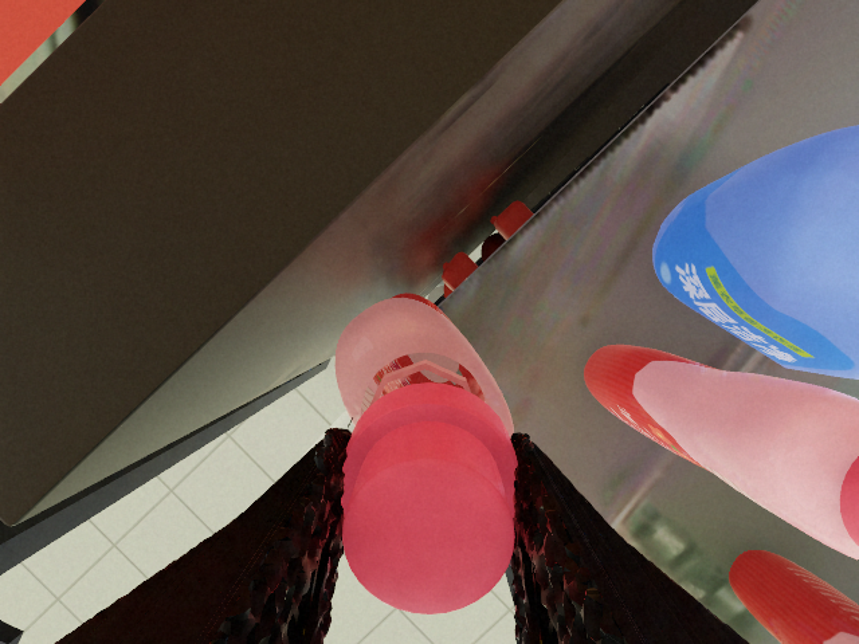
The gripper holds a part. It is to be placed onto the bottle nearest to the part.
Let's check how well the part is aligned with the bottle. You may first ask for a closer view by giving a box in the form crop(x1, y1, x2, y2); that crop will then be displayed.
crop(250, 280, 580, 610)
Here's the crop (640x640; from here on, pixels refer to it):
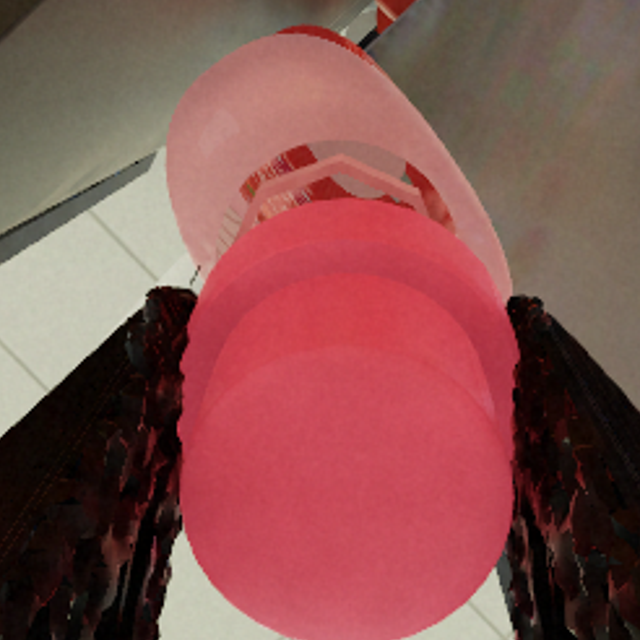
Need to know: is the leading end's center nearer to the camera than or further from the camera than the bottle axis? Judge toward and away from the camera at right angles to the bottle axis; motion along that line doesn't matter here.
Further
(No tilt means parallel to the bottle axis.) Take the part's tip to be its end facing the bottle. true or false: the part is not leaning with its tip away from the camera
true
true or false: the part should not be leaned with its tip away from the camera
false
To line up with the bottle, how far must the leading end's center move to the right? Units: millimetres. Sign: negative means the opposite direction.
-1.8
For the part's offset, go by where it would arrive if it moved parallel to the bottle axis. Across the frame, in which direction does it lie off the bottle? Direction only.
right
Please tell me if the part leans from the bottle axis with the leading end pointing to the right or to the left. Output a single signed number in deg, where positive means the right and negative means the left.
0
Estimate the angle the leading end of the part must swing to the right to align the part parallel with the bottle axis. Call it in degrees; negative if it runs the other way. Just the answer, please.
0
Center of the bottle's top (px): (336, 276)
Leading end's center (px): (349, 356)
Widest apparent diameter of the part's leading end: 325 px
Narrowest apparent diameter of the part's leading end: 304 px
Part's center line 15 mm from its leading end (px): (347, 428)
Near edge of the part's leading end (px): (353, 198)
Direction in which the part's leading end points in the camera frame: [0.01, -0.15, 0.99]
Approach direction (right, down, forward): [0.00, -0.04, 1.00]
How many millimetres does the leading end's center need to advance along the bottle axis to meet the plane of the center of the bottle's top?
Can't tell exactly from nearly end-on: about 11 to 24 mm. A look from the side would help.
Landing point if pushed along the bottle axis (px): (349, 308)
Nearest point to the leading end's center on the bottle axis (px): (333, 318)
